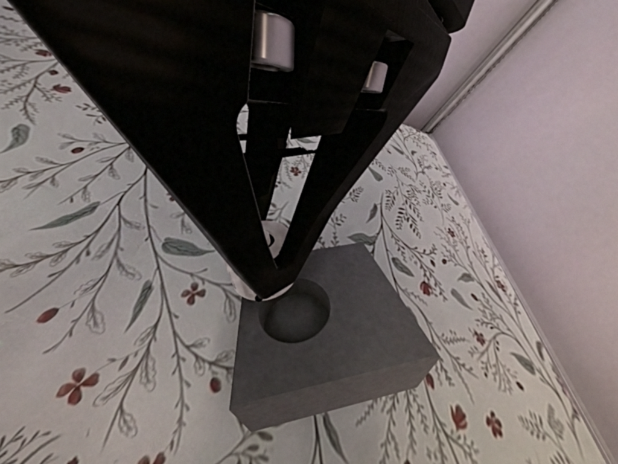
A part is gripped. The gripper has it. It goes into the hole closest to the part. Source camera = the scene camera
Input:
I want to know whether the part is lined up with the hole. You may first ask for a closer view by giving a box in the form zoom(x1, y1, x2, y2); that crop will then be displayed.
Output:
zoom(170, 210, 340, 380)
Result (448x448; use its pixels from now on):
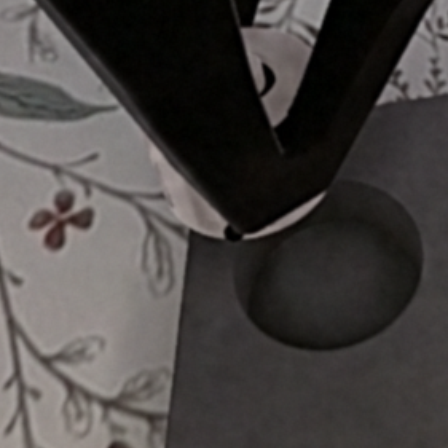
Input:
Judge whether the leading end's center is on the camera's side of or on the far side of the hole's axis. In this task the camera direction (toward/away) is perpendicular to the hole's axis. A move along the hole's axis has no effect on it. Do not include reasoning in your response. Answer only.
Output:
far side
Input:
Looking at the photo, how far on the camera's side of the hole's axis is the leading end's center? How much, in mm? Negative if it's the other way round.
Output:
-16
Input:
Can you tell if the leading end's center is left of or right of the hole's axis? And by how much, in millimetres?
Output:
9 mm left
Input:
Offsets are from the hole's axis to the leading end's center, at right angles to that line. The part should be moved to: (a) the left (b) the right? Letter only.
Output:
b
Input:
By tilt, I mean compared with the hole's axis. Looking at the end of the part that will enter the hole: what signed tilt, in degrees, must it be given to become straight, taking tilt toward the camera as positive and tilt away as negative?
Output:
3°
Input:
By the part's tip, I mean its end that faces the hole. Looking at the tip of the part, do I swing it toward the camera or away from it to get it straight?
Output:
Toward
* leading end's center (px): (252, 163)
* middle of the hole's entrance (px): (328, 252)
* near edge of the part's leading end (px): (263, 235)
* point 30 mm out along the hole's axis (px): (305, 102)
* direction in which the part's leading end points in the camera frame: [0.03, 0.78, 0.62]
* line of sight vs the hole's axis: 35 degrees
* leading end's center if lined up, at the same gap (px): (324, 227)
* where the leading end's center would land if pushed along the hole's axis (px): (258, 188)
